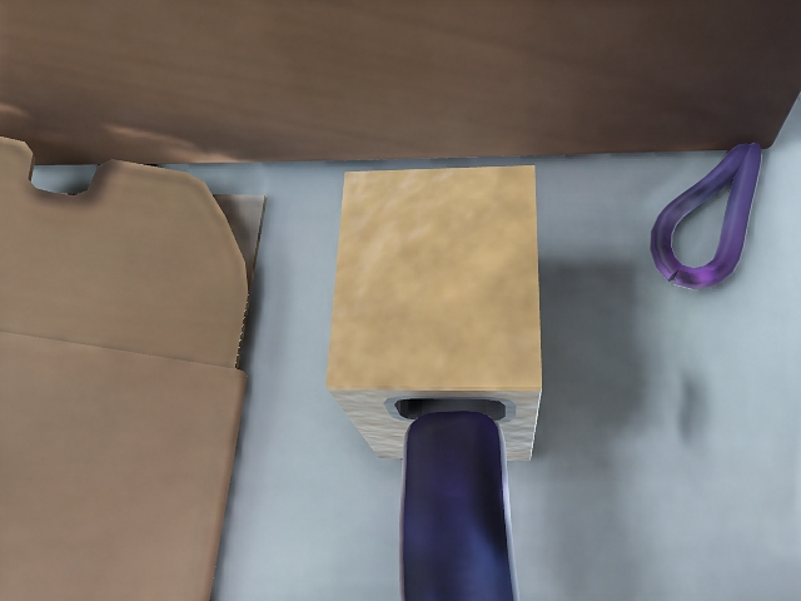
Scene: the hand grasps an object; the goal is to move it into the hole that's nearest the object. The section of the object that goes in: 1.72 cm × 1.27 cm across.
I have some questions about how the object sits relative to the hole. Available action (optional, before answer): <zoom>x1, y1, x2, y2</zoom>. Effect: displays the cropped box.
<zoom>320, 320, 590, 590</zoom>
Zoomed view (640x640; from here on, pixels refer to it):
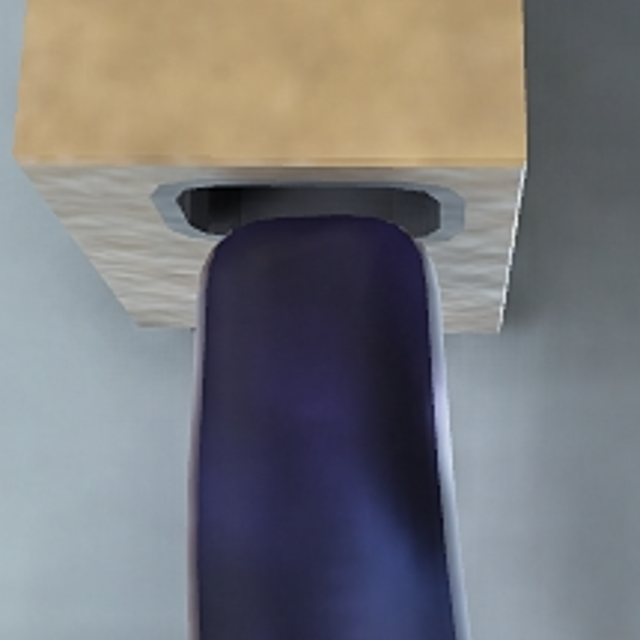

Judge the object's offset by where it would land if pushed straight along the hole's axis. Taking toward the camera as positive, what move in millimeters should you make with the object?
-3.3 mm

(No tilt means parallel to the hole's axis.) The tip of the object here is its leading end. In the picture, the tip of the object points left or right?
left

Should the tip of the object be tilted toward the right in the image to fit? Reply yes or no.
yes

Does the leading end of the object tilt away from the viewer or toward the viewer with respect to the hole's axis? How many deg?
away, 7.2°

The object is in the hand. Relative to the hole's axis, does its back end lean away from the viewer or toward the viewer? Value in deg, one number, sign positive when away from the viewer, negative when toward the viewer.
-7.2
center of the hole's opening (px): (309,213)
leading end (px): (315,232)
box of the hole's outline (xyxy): [176, 185, 439, 239]
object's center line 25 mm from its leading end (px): (331,600)
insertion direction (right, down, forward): [0.05, -0.92, 0.40]
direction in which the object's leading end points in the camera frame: [0.00, -0.86, 0.52]
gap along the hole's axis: 2.3 mm
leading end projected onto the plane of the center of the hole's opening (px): (316,201)
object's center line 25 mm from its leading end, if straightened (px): (309,606)
